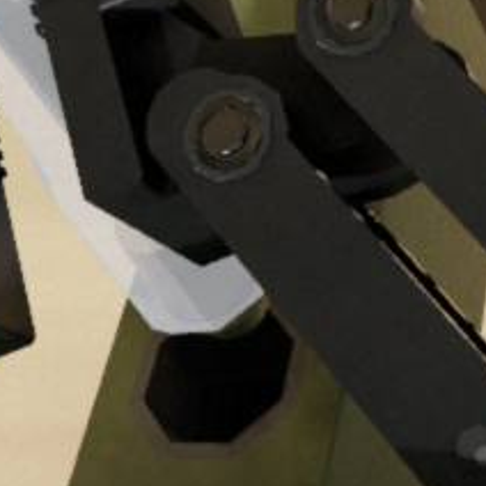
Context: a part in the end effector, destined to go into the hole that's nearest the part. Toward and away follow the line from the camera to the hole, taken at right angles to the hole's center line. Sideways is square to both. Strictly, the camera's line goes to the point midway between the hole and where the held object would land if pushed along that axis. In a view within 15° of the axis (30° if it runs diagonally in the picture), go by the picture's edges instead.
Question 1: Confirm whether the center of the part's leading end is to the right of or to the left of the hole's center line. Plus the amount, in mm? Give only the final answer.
right, 5 mm

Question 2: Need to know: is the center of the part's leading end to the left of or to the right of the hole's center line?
right

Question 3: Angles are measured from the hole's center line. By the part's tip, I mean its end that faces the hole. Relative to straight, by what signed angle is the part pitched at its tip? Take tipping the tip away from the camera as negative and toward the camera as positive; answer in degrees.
+6°

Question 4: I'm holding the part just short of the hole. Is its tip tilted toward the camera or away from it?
Toward the camera.

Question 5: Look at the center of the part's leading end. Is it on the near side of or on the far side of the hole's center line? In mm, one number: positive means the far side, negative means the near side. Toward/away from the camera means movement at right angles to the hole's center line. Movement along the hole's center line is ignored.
-3

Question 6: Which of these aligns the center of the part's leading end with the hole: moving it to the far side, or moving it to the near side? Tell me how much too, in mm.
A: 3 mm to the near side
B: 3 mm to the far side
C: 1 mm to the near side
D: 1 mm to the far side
B
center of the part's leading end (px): x=240, y=313
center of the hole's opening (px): x=218, y=370
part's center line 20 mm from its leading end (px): x=128, y=159
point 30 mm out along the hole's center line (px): x=58, y=173
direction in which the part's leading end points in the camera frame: [0.44, 0.74, 0.51]
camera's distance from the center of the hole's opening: 15.0 cm
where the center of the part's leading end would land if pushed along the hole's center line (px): x=275, y=359
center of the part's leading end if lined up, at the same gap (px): x=181, y=325
